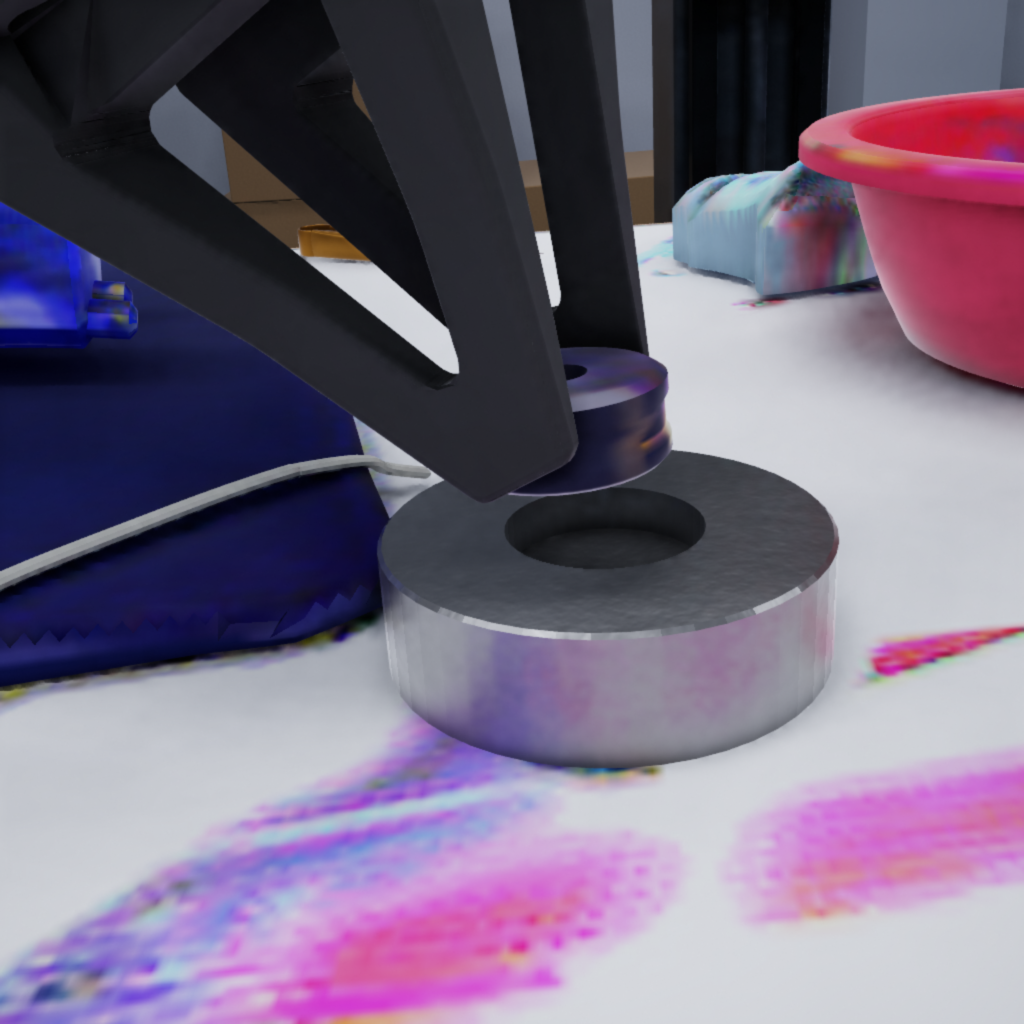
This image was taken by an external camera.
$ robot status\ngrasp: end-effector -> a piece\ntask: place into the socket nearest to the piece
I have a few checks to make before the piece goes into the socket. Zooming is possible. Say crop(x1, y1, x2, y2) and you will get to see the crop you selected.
crop(410, 320, 870, 780)
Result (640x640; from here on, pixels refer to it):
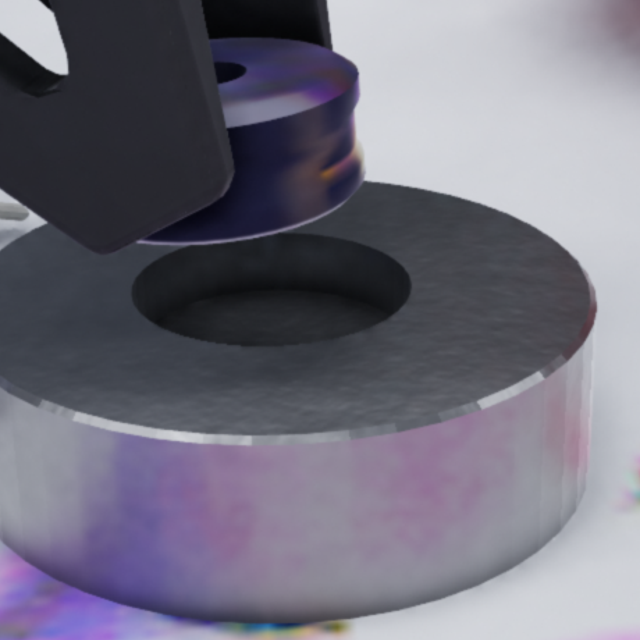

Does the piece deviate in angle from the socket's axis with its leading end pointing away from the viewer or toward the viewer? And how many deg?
1° toward

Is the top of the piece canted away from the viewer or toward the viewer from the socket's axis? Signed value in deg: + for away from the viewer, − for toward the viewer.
1

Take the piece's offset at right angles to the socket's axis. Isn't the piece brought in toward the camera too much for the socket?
Yes

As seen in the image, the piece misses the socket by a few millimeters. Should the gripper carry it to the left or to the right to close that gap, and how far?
To the right, 5.0 mm

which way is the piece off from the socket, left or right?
left

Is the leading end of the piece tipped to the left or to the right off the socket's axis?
Right

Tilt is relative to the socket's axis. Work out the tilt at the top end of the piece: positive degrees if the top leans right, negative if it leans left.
-3°

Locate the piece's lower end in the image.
(214, 193)

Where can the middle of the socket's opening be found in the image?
(270, 285)

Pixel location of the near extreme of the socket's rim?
(274, 346)

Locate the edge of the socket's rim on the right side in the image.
(411, 280)

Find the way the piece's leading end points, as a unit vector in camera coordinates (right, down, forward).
[0.11, 0.92, 0.36]

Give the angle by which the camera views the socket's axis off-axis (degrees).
66

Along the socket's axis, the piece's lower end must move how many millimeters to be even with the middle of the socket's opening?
14.7 mm

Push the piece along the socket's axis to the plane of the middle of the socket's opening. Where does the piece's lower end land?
(220, 337)
